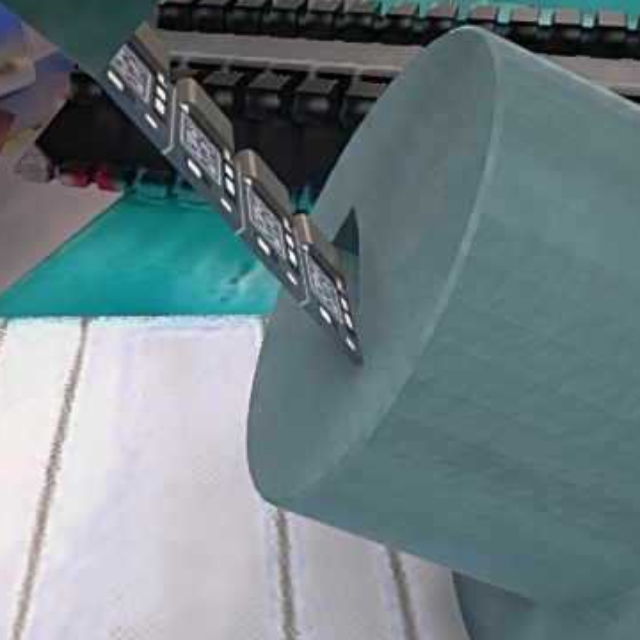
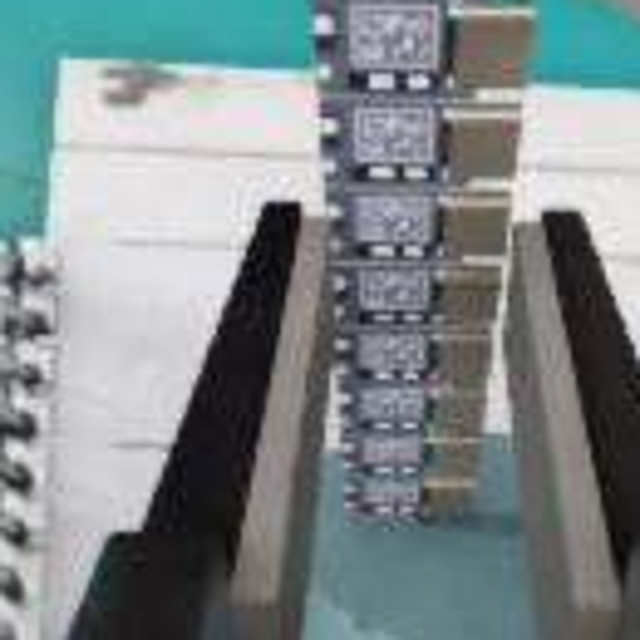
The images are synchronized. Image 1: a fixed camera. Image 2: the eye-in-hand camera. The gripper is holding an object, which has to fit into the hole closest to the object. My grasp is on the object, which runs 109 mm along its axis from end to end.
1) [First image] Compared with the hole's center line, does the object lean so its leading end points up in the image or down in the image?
down

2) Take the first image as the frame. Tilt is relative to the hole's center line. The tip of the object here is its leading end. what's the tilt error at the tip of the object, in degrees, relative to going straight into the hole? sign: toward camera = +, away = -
-18.3°

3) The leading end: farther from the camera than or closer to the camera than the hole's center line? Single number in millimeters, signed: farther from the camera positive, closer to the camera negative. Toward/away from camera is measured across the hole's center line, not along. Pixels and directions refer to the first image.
-11.8

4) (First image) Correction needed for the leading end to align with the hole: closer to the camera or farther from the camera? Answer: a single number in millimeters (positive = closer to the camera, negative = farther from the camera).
-11.8

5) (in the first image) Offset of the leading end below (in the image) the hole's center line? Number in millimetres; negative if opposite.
5.6
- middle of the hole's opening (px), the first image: [347, 264]
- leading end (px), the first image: [348, 314]
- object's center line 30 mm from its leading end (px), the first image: [186, 130]
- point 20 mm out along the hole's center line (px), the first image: [208, 205]
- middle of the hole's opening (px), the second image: [491, 523]
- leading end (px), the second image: [408, 512]
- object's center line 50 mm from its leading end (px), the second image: [409, 287]
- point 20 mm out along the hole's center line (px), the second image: [508, 407]
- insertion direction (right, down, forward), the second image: [-0.11, 0.94, 0.32]
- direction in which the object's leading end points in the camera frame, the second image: [-0.01, 0.69, 0.73]
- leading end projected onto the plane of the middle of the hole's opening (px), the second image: [407, 518]
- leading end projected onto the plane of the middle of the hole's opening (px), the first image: [356, 317]

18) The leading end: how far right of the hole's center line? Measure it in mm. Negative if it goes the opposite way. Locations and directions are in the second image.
-13.0

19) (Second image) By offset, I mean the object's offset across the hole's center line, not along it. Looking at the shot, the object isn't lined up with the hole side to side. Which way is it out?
Left
